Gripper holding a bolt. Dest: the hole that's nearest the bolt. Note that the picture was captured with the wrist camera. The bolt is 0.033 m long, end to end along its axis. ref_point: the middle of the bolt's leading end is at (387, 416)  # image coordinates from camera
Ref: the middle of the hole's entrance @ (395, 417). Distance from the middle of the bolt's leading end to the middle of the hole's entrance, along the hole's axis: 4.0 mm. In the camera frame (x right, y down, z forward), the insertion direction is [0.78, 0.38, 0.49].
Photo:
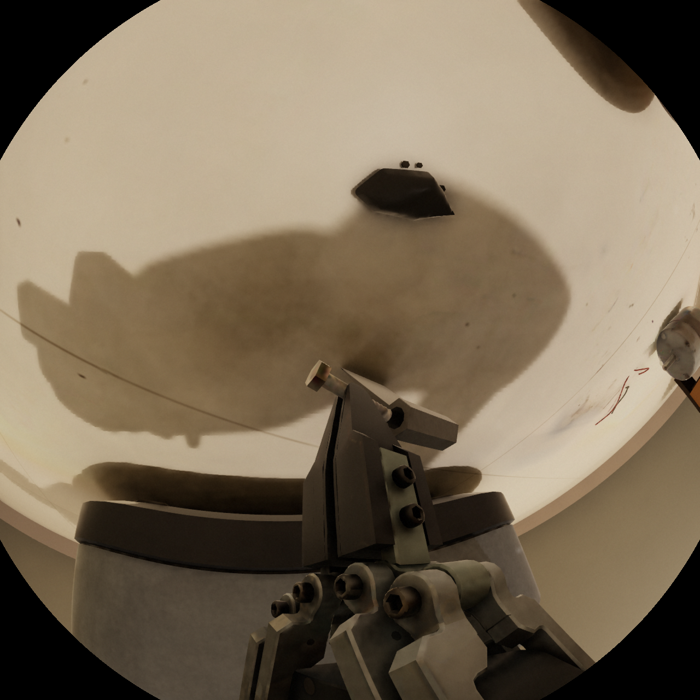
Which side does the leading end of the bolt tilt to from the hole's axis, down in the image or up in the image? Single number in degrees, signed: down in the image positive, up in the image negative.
10
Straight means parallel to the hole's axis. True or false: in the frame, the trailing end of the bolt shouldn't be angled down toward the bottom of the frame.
False
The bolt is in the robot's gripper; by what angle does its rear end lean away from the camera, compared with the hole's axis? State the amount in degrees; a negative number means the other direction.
12
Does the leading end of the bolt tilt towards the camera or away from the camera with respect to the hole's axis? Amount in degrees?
12° towards
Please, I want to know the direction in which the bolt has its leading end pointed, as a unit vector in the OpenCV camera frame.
[0.81, 0.52, 0.27]
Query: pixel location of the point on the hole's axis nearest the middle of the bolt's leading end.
(388, 415)
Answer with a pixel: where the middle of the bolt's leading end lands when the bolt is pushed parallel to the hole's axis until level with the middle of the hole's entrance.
(395, 418)
